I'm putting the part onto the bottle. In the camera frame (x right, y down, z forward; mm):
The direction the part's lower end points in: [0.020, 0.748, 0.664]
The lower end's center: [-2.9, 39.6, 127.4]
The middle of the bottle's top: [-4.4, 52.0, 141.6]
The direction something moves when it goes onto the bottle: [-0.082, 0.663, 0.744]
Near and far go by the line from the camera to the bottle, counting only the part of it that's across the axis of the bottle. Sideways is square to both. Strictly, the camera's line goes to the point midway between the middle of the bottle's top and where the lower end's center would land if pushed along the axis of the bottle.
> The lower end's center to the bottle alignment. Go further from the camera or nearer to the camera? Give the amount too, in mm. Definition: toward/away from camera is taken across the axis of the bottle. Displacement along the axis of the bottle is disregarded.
0.2 mm further
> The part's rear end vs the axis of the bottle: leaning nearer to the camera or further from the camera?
Further
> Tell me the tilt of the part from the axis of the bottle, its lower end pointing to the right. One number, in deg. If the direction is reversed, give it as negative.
6.6
